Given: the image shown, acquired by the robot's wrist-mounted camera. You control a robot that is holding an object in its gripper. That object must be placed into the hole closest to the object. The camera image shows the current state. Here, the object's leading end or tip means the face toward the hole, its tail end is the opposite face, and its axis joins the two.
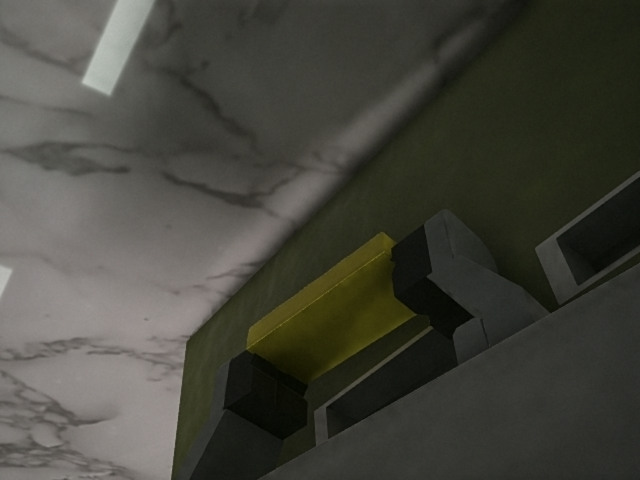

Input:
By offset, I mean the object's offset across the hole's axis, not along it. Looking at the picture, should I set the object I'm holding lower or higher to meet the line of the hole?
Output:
lower

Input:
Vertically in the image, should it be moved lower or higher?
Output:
Lower

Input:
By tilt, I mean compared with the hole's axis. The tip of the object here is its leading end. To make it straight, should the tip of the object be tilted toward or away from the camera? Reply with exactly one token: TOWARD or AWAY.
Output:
TOWARD

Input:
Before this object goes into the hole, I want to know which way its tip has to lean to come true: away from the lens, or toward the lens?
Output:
Toward the lens

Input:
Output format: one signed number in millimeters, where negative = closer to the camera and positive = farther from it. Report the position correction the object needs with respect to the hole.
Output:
-8.5

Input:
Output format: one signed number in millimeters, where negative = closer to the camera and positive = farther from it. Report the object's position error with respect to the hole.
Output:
8.5

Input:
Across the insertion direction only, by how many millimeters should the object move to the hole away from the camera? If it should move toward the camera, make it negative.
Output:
-8.5 mm

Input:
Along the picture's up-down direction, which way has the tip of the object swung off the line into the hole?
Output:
Downward

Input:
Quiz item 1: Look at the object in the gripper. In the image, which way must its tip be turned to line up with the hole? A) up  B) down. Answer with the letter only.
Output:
A
